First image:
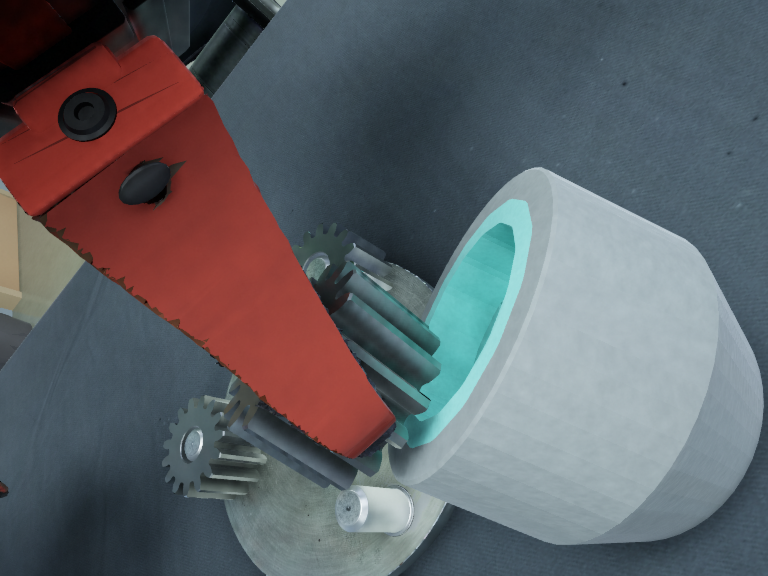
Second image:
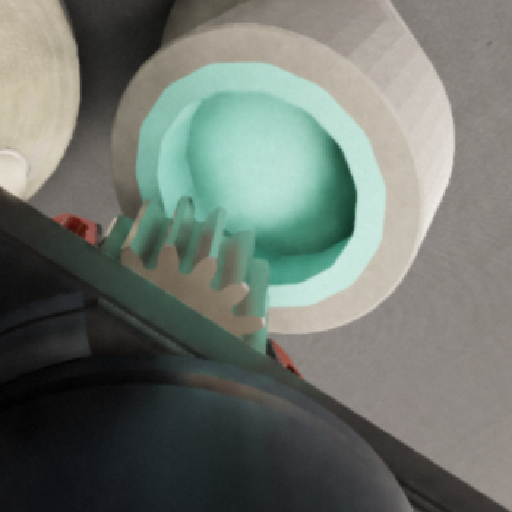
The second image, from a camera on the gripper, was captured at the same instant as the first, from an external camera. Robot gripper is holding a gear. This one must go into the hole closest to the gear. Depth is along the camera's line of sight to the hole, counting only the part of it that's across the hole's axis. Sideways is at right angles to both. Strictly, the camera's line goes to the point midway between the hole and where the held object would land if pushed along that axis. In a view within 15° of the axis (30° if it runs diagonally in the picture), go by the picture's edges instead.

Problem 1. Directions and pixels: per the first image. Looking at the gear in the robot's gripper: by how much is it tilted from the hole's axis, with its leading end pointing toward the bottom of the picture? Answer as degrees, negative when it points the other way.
13
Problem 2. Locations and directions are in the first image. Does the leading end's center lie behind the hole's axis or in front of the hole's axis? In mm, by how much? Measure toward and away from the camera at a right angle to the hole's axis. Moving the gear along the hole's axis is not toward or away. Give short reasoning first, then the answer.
The first image: leading end at (374, 402), hole at (457, 319)
The second image: leading end at (180, 278), hole at (251, 193)
Let g be the gap along the axis, d the offset away from the first image's camera, and s the offset downward in the first image
s ≈ 24.7 mm
In the first image it looks 9.4 mm out along the axis: 0.96 g + 0.27 d - 0.03 s = 9.4
In the second image it looks 1.6 mm across the axis (right is positive): -0.98 d + 0.18 s = 1.6
Solving: g = 9.7 mm, d = 2.9 mm
=> 2.9 mm behind
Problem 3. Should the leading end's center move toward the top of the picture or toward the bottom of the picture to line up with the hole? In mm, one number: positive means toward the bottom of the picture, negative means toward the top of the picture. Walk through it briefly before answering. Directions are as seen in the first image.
Leading end at (374, 402), hole at (457, 319)
Gap along the axis ≈ 9.7 mm
Pushed straight in, it lands at (412, 418)
Its miss has a component of 108.9 px toward the bottom of the picture
Scale that way ≈ 4.41 px/mm
Offset = 108.9 / 4.41 = 24.7 mm
=> -24.7
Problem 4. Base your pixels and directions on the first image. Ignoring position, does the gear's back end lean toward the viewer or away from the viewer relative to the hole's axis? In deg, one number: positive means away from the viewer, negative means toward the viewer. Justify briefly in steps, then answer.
If it were straight, the gear would be seen about 79° from end-on
It's seen about 63° from end-on
Its back end leans 79 - 63 = 16° toward the viewer, so its leading end points away from the viewer
=> -16
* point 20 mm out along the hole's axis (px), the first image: (378, 283)
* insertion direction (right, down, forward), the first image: [0.90, 0.41, 0.13]
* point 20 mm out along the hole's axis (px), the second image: (213, 233)
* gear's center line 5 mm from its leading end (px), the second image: (177, 288)
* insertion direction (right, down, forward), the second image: [0.46, -0.45, 0.76]
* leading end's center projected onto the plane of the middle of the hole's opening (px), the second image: (198, 258)
